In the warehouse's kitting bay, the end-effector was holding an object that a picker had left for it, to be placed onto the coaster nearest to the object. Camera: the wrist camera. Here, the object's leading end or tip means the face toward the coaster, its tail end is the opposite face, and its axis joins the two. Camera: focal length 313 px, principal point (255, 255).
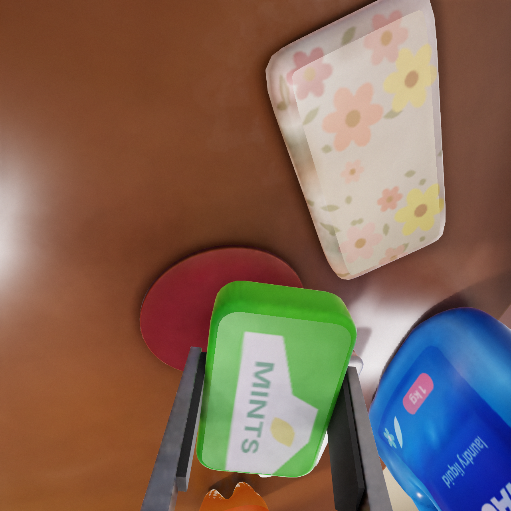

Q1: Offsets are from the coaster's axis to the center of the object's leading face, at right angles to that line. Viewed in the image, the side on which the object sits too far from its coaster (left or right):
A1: Right
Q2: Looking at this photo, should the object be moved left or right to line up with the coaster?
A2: It should be moved left.
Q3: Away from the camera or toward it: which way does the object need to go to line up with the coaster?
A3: away
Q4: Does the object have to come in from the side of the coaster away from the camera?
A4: No
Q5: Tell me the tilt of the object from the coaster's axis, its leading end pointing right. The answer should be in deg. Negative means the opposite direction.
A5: 11
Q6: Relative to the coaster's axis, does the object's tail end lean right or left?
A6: Left
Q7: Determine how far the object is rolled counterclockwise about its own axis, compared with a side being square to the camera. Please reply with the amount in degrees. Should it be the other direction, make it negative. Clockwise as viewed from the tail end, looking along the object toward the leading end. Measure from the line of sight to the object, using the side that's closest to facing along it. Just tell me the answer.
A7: -12
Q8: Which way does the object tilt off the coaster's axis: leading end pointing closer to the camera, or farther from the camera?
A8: Farther
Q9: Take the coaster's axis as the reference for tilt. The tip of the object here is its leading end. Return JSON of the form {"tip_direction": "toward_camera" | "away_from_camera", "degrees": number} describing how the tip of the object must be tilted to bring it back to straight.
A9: {"tip_direction": "toward_camera", "degrees": 12}
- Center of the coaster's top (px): (227, 319)
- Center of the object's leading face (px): (267, 367)
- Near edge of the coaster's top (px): (207, 250)
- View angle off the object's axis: 42°
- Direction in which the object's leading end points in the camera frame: [0.00, -0.38, 0.93]
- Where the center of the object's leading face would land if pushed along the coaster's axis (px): (248, 307)
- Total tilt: 16°
